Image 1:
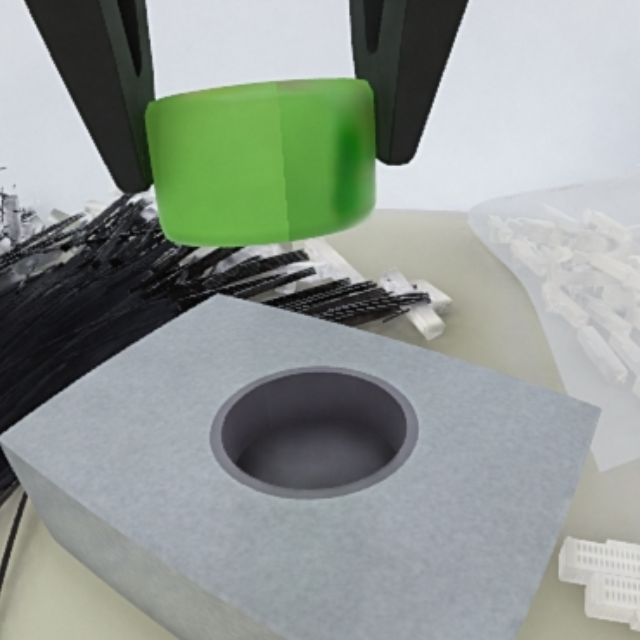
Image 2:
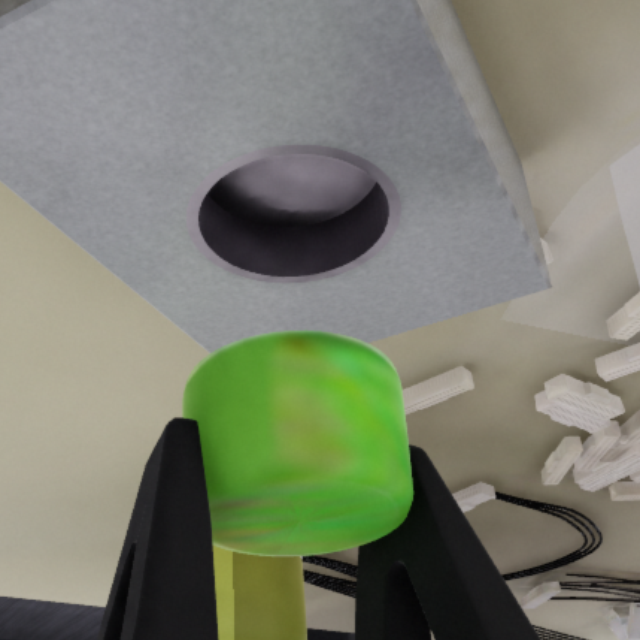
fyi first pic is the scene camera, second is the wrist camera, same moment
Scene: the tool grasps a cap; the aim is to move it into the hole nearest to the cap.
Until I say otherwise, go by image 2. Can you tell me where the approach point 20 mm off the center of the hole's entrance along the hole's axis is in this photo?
(300, 323)

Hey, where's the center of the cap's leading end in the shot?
(291, 389)

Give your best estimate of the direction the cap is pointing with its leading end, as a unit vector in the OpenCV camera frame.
[-0.05, -0.83, 0.55]

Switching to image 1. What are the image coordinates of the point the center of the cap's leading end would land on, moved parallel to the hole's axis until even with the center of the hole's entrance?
(287, 409)

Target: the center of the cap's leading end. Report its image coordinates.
(268, 215)

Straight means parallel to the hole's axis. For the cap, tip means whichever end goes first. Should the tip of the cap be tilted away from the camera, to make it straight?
Yes

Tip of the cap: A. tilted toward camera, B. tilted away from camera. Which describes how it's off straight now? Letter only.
A

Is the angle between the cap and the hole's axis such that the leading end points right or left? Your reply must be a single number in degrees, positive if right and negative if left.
1

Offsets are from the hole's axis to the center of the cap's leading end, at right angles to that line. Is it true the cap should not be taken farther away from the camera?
Yes

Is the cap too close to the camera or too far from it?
Too far

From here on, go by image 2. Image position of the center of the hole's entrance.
(293, 220)

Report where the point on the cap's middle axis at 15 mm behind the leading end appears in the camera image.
(298, 490)

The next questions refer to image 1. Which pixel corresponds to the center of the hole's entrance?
(313, 422)

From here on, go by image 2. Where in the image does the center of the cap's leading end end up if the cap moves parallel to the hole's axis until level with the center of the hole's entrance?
(280, 198)

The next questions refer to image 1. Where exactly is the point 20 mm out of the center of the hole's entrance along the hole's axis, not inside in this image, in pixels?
(306, 316)

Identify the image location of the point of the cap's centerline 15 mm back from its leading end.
(259, 112)
